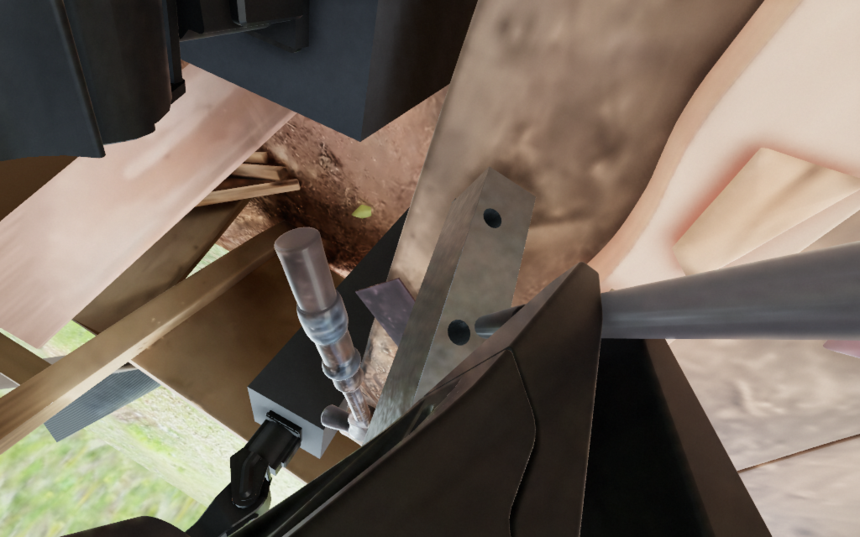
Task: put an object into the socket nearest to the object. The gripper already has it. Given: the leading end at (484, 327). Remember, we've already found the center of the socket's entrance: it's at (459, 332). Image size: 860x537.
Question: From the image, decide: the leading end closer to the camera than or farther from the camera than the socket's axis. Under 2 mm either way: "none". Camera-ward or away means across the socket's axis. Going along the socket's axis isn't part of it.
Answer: Farther

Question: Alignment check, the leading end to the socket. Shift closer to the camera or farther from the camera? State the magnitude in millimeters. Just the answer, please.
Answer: Closer, 3.2 mm

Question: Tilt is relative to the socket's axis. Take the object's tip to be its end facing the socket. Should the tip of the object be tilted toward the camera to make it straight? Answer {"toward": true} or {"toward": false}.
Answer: {"toward": true}

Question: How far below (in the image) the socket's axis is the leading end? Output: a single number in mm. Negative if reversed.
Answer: 1.1

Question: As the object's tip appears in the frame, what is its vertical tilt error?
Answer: Tip tilted up

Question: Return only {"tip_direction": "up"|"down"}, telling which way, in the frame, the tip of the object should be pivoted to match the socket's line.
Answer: {"tip_direction": "down"}
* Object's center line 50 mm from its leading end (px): (540, 321)
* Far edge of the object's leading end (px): (495, 323)
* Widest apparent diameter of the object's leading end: 23 px
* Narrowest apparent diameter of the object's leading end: 21 px
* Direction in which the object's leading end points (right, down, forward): [-0.12, 0.18, 0.98]
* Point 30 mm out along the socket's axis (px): (504, 317)
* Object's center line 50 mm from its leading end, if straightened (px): (593, 291)
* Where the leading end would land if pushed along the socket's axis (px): (466, 332)
